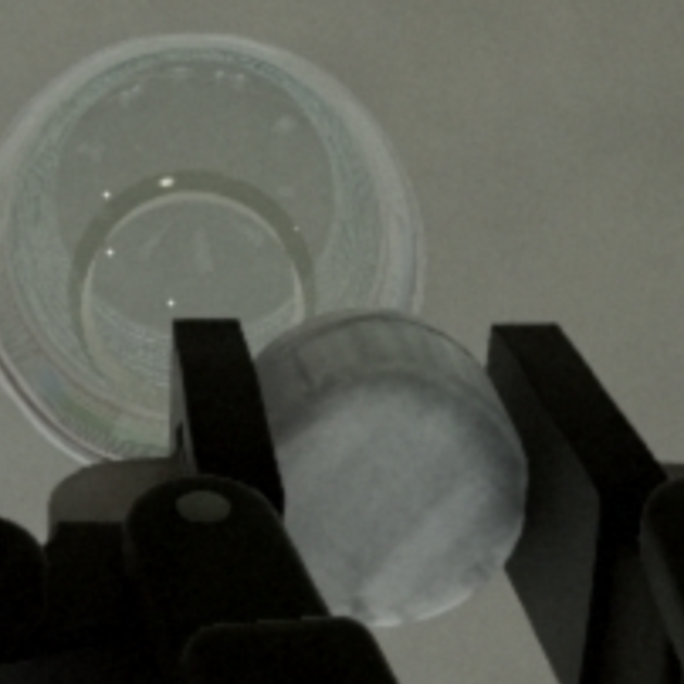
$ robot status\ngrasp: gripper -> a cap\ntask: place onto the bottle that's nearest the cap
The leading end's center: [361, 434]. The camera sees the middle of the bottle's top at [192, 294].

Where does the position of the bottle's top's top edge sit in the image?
[192, 169]
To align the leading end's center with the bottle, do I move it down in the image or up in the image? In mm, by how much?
Up, 11 mm
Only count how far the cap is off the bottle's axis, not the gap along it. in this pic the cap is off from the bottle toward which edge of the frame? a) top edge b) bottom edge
b
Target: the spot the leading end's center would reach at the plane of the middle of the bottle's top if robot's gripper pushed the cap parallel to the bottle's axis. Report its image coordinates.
[339, 387]
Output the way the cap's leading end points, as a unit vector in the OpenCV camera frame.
[-0.02, -0.33, 0.94]
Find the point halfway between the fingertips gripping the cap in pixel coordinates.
[355, 402]
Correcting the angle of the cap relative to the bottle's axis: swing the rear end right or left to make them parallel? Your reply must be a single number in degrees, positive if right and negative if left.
-4
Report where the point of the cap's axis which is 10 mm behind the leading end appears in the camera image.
[378, 482]
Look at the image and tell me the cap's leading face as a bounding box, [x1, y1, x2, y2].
[225, 307, 498, 554]
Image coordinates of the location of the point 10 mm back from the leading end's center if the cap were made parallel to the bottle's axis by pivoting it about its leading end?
[371, 456]
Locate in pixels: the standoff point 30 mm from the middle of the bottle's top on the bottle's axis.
[191, 332]
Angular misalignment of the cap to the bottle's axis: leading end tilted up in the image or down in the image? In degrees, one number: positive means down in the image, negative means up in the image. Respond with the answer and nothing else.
-15
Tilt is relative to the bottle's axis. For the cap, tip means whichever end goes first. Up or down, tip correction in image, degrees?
Down 15°
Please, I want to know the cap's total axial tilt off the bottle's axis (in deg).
16°
